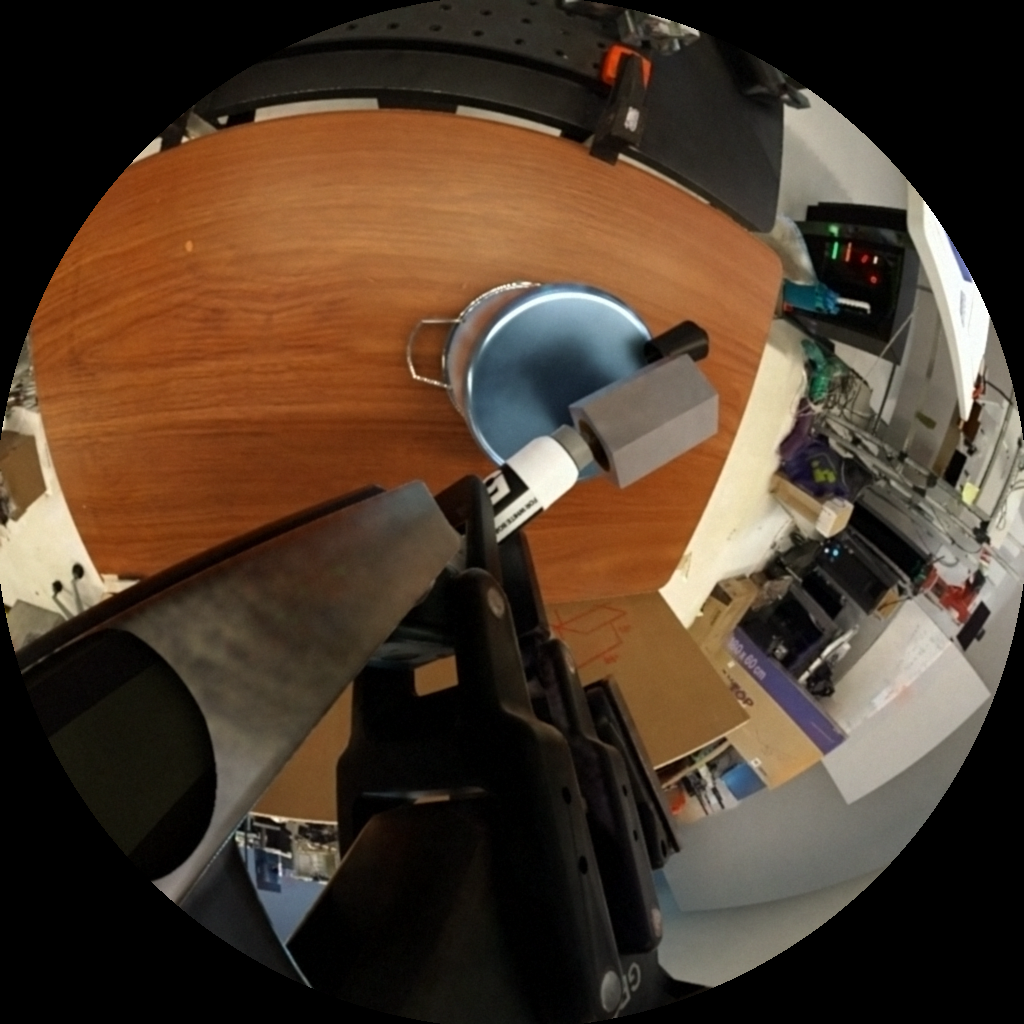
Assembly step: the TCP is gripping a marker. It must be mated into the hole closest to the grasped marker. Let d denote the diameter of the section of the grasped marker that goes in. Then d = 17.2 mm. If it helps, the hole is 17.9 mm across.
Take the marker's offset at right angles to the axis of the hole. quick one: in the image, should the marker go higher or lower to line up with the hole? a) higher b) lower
b
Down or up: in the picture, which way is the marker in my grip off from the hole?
up
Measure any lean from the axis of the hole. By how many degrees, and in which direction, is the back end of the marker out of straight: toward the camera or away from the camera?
5°, toward the camera
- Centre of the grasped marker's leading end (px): (587, 434)
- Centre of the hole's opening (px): (594, 445)
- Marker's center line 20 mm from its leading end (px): (534, 478)
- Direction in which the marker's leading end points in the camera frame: [0.77, -0.63, 0.02]
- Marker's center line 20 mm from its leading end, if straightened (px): (526, 468)
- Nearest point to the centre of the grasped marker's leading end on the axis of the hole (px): (591, 447)
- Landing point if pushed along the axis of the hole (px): (590, 433)
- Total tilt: 11°
